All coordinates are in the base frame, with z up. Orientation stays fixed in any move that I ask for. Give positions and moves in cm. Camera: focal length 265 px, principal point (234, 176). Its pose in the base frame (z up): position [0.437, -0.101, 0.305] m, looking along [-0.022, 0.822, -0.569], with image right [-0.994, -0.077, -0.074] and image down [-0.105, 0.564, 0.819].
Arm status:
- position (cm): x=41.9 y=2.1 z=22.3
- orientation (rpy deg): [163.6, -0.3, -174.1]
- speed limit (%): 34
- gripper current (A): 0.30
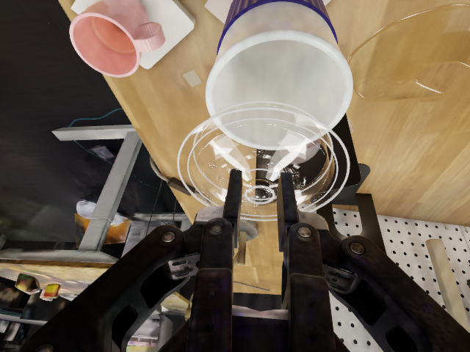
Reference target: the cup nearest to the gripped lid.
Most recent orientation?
[163.6, -0.3, -174.1]
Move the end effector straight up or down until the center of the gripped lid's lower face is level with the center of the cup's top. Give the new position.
x=41.9 y=2.1 z=19.0
